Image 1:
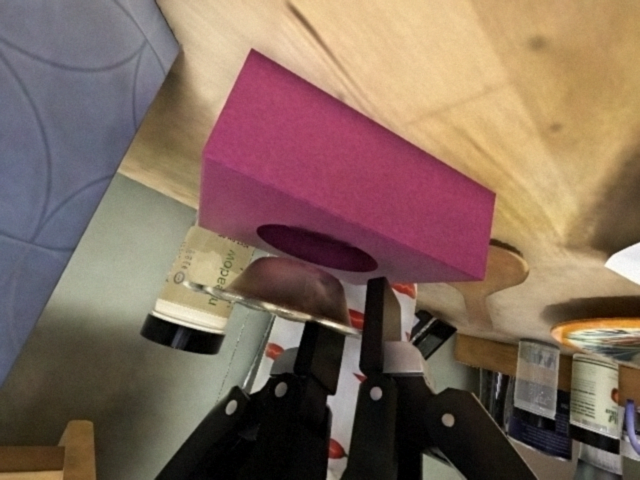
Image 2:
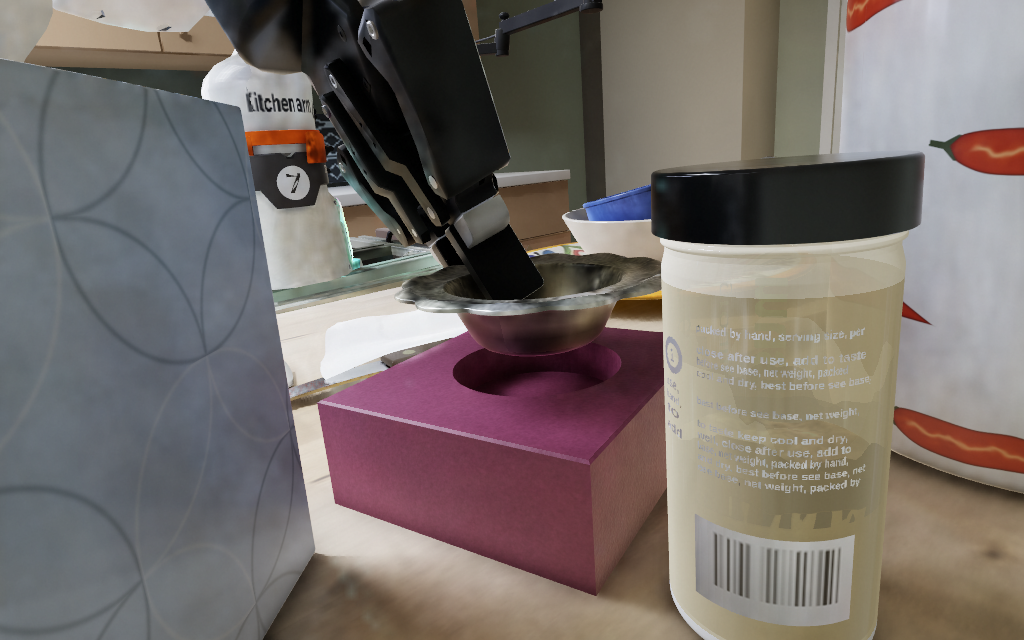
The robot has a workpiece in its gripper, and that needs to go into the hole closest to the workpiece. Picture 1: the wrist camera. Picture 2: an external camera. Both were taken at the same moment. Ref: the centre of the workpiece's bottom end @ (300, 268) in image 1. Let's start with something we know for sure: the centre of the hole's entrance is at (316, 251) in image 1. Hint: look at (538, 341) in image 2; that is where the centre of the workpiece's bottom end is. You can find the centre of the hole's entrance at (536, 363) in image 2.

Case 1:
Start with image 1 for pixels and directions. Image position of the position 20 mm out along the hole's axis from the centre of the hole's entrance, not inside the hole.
(303, 290)

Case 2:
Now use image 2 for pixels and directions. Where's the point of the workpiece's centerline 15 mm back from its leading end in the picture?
(535, 299)

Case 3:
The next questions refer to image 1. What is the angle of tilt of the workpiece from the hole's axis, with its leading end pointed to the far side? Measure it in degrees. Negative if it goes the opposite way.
1

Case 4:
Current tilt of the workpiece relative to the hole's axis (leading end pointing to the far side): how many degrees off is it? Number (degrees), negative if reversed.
1

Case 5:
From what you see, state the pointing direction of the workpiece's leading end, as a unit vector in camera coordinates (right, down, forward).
[0.27, -0.92, 0.29]

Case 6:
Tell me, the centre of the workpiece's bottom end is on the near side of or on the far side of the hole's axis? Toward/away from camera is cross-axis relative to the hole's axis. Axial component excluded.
far side

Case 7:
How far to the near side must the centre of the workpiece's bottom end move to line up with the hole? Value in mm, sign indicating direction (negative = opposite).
2.6

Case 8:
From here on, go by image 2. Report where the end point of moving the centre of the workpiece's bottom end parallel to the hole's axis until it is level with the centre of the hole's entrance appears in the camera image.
(540, 368)

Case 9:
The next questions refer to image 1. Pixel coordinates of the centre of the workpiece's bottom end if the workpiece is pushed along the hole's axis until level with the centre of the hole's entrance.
(306, 249)

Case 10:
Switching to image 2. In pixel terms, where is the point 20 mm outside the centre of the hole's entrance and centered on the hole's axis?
(532, 310)

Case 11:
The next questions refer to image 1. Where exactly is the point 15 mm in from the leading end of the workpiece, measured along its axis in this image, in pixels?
(291, 298)

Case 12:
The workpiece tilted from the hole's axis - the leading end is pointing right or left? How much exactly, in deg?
1 deg left
